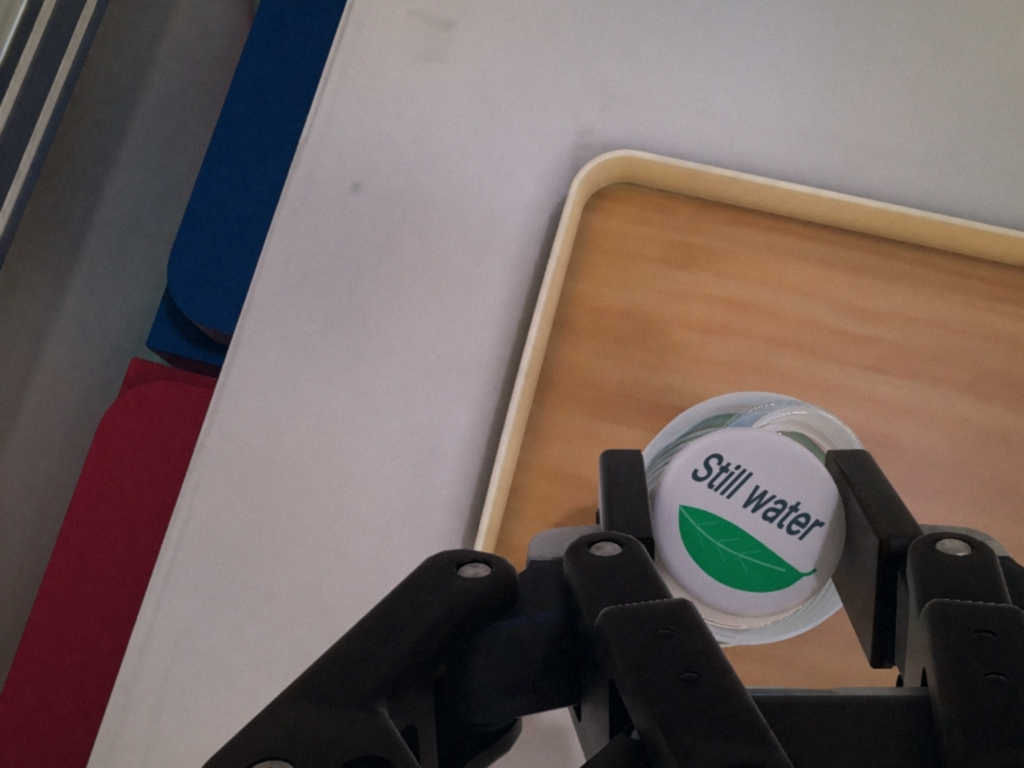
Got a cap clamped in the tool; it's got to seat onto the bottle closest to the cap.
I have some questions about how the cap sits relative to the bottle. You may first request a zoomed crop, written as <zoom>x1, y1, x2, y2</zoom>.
<zoom>480, 348, 900, 768</zoom>
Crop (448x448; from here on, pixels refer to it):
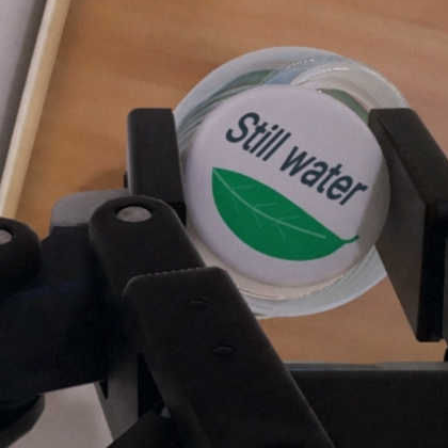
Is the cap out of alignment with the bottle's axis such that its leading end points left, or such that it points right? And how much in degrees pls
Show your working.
Leading end at (273, 198)
10 mm back along its center line: (281, 188)
If it were straight, that would be at (281, 191)
The difference has a component of 0.5 px right
At about 6.42 px/mm, that's 0.5 / 6.42 = 0.1 mm
Its tail end leans asin(0.1 / 10) = 1° that way, so its leading end points left
=> 1° left
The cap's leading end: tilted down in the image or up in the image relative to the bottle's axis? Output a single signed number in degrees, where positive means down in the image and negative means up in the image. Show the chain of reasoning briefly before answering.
Leading end at (273, 198)
10 mm back along its center line: (281, 188)
If it were straight, that would be at (281, 191)
The difference has a component of 3.1 px up in the image
At about 6.37 px/mm, that's 3.1 / 6.37 = 0.5 mm
Its tail end leans asin(0.5 / 10) = 3° that way, so its leading end points down in the image
=> 3
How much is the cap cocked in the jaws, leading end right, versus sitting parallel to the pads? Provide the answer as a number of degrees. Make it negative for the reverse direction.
0
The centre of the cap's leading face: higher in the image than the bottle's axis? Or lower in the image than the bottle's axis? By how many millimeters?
14.0 mm lower
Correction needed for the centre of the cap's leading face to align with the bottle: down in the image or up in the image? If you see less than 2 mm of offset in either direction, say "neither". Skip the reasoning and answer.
up
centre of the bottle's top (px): (343, 130)
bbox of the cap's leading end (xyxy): [173, 101, 374, 298]
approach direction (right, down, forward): [0.06, 0.23, 0.97]
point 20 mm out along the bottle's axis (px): (366, 110)
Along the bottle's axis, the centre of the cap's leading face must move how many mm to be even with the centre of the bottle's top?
Hard to tell when looking along the axis: probably 0 to 22 mm. A side view would settle it.
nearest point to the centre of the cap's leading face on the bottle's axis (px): (363, 113)
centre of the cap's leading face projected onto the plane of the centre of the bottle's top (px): (260, 208)
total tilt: 3°
